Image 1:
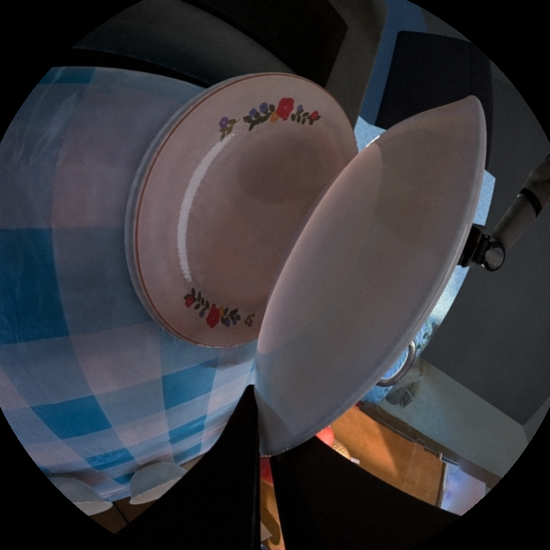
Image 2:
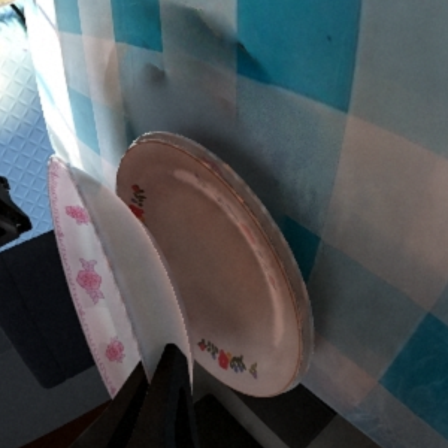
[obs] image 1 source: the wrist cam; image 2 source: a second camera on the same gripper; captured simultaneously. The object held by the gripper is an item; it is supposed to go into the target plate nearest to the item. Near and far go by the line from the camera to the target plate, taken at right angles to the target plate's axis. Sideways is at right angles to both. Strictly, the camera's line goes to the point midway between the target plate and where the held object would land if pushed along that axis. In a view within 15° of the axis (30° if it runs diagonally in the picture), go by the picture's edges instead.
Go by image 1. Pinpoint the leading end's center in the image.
(330, 252)
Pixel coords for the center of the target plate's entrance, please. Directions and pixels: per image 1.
(289, 233)
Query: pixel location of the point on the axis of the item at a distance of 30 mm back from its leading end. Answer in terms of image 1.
(378, 282)
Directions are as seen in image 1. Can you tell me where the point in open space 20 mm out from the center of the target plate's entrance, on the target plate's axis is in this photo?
(316, 246)
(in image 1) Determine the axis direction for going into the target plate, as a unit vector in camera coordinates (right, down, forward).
[-0.70, -0.46, 0.55]
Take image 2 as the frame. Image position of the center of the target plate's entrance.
(190, 277)
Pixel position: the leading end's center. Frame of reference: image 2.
(149, 298)
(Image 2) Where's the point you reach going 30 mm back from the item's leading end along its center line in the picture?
(99, 315)
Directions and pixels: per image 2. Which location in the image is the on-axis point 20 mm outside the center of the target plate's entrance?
(162, 293)
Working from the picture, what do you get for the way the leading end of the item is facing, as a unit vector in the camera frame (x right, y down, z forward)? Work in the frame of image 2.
[0.89, -0.25, 0.38]
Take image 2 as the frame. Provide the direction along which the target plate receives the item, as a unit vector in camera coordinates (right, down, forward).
[0.82, -0.39, 0.43]
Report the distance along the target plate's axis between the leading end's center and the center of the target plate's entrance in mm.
28 mm
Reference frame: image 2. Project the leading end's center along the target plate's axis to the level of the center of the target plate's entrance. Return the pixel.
(188, 276)
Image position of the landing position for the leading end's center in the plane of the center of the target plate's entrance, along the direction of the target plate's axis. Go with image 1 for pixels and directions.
(290, 233)
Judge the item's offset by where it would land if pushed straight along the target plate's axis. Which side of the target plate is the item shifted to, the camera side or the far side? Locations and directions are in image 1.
The far side, 1 mm.
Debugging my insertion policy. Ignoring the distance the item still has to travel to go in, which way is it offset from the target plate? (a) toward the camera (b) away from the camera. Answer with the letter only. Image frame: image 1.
b
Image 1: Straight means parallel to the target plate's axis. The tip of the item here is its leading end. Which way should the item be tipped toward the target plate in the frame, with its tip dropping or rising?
dropping
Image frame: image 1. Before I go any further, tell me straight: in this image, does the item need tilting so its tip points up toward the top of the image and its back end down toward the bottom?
No
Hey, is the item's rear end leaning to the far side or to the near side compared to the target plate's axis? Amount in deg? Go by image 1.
far side, 9 degrees
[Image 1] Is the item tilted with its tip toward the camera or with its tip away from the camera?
It's tilted 9° with its tip toward the camera.
